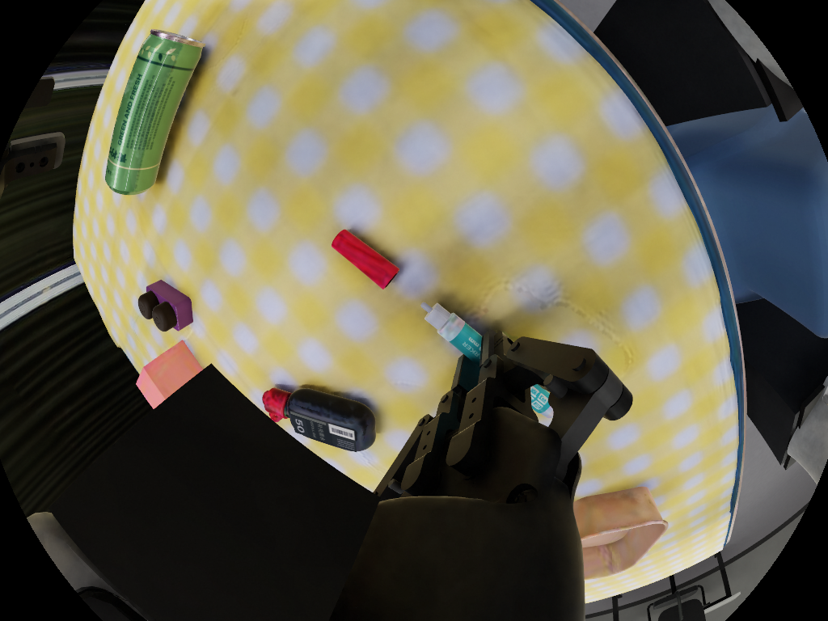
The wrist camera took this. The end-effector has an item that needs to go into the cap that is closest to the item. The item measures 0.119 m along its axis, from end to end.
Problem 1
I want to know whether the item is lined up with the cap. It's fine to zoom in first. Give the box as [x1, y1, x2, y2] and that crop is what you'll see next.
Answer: [350, 230, 500, 380]
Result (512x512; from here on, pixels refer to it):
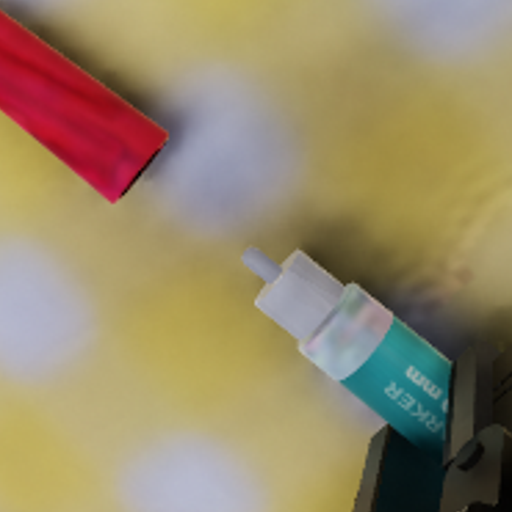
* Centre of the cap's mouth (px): (141, 170)
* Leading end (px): (244, 250)
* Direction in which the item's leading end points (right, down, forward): [-0.78, -0.62, -0.08]
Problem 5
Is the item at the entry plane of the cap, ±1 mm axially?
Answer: No
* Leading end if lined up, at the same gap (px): (242, 249)
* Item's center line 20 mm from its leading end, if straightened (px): (333, 320)
